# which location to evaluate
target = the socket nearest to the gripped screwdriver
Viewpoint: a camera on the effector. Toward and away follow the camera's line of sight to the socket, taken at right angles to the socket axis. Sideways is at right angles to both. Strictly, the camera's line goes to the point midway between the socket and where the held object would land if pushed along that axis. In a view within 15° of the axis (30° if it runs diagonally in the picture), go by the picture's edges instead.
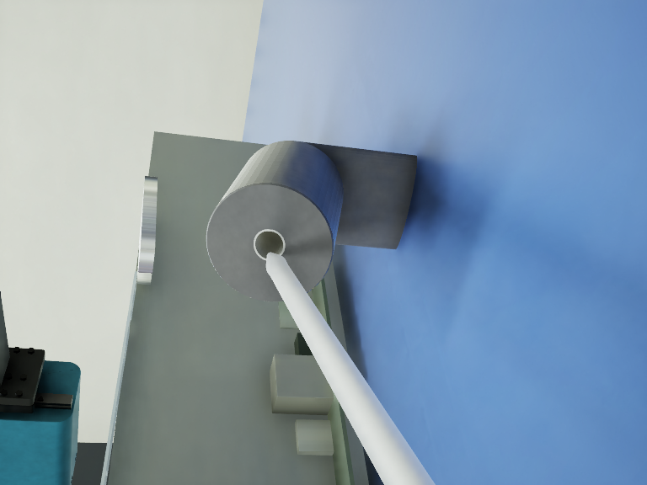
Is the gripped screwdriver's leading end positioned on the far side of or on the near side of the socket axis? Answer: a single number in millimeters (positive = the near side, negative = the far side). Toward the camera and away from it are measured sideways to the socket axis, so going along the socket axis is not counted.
-2
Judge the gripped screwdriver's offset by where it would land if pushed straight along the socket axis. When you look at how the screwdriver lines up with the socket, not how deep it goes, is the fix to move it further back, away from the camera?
No
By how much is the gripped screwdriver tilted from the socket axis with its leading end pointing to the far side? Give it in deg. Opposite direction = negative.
+14
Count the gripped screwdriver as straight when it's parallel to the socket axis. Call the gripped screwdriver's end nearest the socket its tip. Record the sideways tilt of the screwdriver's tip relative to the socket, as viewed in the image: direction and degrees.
Left, 13°
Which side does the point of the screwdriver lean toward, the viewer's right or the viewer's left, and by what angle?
The viewer's left, 13°
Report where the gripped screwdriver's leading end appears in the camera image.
(270, 255)
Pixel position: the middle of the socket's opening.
(269, 245)
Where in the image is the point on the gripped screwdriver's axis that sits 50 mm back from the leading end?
(304, 320)
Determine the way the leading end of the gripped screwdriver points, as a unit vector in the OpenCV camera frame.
[-0.22, -0.25, 0.94]
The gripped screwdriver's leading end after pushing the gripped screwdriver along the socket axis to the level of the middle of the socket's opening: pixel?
(271, 252)
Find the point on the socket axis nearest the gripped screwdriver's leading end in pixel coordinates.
(267, 248)
